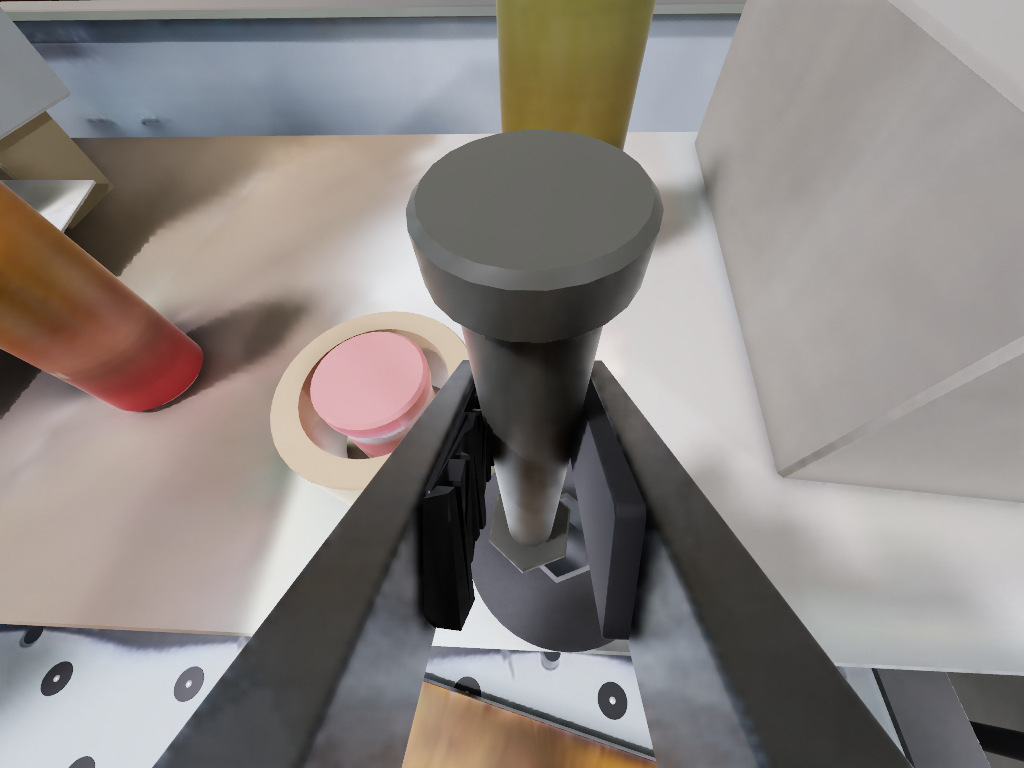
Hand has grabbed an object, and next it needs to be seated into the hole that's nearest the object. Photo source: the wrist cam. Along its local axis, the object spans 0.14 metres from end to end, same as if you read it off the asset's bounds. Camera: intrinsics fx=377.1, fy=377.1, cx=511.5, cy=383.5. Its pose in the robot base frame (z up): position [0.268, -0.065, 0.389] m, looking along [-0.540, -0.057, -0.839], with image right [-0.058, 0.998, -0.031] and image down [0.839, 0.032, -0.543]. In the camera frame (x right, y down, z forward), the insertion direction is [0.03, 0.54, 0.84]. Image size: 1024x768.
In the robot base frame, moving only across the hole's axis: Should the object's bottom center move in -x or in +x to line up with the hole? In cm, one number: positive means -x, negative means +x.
0.30
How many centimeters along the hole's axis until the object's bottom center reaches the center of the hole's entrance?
Can't tell exactly when looking along the axis: about 2.40 to 4.40 cm. A side view would help.
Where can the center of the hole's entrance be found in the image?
[561, 535]
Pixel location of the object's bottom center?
[530, 527]
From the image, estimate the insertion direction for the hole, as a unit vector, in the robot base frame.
[0.00, 0.00, -1.00]
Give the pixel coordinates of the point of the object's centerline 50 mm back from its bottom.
[532, 490]
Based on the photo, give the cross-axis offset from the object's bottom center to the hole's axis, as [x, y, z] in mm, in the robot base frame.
[-3.0, 14.8, 0.0]
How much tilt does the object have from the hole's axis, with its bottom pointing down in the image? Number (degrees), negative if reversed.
-0.9
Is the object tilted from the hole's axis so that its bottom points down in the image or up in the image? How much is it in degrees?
up, 0.9°
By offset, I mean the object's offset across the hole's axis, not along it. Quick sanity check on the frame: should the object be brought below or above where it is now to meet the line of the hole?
Above
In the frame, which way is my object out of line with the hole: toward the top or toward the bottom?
bottom
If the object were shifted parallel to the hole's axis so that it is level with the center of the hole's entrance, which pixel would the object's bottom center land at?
[529, 540]
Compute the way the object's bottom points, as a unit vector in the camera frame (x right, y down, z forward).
[0.03, 0.53, 0.85]
